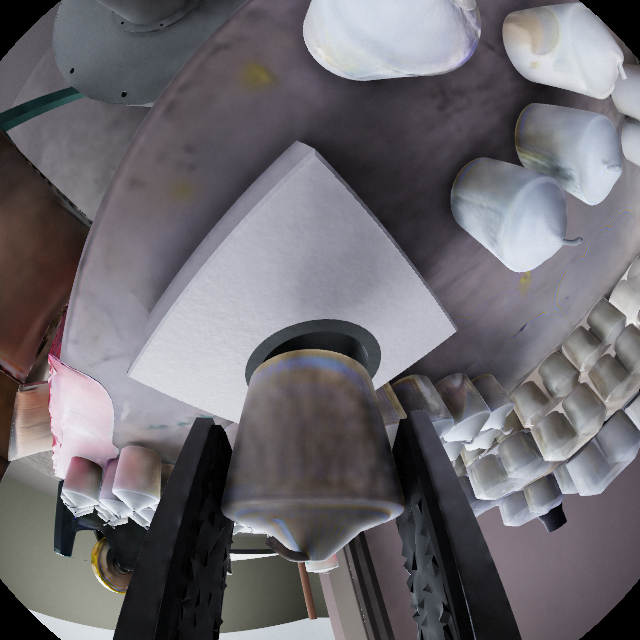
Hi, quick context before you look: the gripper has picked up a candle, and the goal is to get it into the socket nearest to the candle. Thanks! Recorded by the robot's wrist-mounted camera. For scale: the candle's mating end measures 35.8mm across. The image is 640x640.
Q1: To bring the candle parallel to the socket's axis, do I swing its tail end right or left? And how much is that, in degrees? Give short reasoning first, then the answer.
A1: Leading end at (311, 387)
30 mm back along its center line: (312, 490)
If it were straight, that would be at (334, 489)
The difference has a component of 22.0 px left
At about 4.5 px/mm, that's 22.0 / 4.5 = 4.9 mm
Its tail end leans asin(4.9 / 30) = 9° that way, so its leading end points right
Answer: 9° right

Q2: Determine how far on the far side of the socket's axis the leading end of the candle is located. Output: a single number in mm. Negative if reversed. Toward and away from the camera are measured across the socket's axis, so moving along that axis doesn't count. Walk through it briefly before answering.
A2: Leading end at (311, 387), socket at (315, 373)
Gap along the axis ≈ 16.5 mm
Pushed straight in, it lands at (302, 346)
Its miss has a component of 28.6 px toward the camera
Scale that way ≈ 1.95 px/mm
Offset = 28.6 / 1.95 = 14.7 mm
Answer: -14.7

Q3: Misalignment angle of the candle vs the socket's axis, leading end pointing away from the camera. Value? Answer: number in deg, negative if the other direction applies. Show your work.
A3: If it were straight, the candle would be seen about 54° from end-on
It's seen about 52° from end-on
Its tail end leans 54 - 52 = 2° toward the camera, so its leading end points away from the camera
Answer: 2

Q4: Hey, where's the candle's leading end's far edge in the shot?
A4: (318, 417)

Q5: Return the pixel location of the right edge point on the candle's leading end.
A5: (369, 380)

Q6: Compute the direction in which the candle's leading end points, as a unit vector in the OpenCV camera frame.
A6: [-0.03, -0.62, 0.78]

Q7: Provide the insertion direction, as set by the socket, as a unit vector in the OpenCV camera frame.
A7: [-0.20, -0.63, 0.75]

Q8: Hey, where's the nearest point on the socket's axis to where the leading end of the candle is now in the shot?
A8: (324, 411)

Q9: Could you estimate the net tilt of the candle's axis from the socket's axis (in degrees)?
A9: 10
